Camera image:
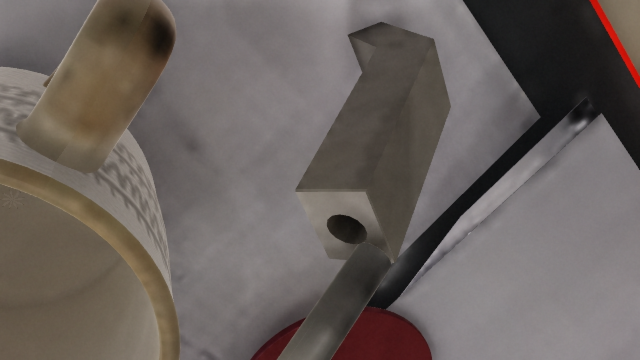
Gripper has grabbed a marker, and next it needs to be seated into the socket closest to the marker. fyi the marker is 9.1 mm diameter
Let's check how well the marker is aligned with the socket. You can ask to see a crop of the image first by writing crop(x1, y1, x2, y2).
crop(270, 150, 480, 360)
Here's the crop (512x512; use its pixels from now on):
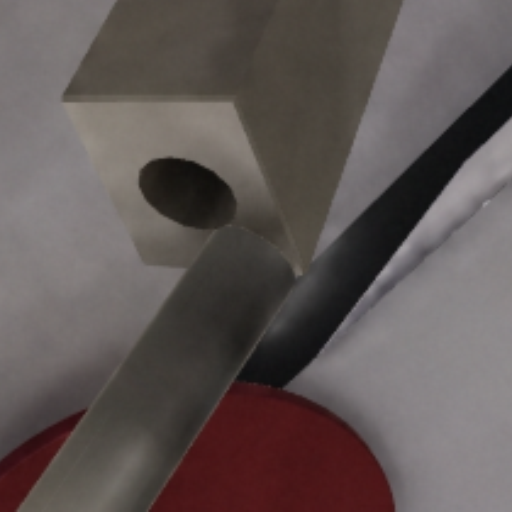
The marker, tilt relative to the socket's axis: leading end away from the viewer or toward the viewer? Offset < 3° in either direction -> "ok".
Toward
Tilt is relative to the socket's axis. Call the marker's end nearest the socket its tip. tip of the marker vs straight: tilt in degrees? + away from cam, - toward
-12.8°
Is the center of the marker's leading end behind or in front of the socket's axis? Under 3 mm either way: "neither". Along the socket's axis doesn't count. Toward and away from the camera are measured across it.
neither
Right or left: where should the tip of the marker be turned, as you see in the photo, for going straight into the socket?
left
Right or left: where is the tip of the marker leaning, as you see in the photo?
right
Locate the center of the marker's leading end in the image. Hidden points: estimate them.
(257, 253)
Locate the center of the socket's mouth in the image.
(187, 194)
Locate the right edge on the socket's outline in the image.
(236, 215)
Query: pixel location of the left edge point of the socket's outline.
(138, 173)
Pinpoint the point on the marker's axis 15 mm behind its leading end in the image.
(170, 382)
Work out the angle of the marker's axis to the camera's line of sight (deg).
67.0
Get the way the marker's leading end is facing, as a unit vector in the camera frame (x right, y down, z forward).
[0.56, -0.71, 0.43]
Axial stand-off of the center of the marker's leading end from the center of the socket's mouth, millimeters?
3 mm
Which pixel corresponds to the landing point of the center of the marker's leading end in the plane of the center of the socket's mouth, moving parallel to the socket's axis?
(265, 232)
